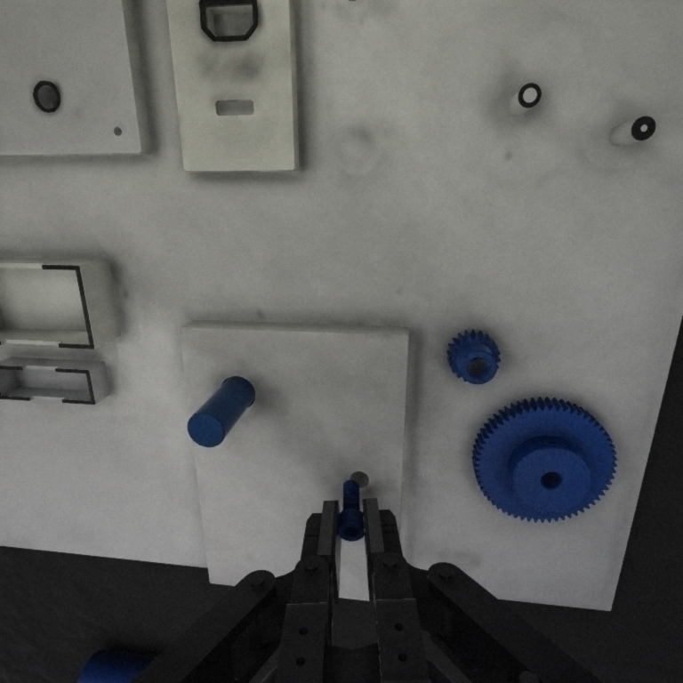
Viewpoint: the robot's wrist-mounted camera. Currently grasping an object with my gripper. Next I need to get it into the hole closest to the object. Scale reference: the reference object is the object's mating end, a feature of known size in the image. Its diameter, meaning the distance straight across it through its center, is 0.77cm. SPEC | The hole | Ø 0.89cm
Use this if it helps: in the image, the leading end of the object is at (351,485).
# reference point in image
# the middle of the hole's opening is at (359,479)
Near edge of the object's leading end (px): (352,479)
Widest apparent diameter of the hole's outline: 19 px
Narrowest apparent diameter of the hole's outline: 16 px
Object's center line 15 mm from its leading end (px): (351,510)
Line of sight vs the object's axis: 46.3 degrees
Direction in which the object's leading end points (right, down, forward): [0.02, -0.47, 0.88]
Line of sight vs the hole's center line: 35.6 degrees
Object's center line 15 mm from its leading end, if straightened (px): (347,505)
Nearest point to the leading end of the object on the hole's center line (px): (359,481)
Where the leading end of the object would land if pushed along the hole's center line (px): (351,483)
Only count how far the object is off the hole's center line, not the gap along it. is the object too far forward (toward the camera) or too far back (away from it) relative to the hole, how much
too far back, 3.0 mm
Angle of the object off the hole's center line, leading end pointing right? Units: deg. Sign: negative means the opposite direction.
-7.8
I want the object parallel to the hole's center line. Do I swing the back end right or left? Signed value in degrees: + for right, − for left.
-7.8
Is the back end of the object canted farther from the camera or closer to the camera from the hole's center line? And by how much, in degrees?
9.4 degrees farther
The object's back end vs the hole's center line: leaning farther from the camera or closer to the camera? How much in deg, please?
9.4 degrees farther
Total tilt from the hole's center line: 12.2 degrees
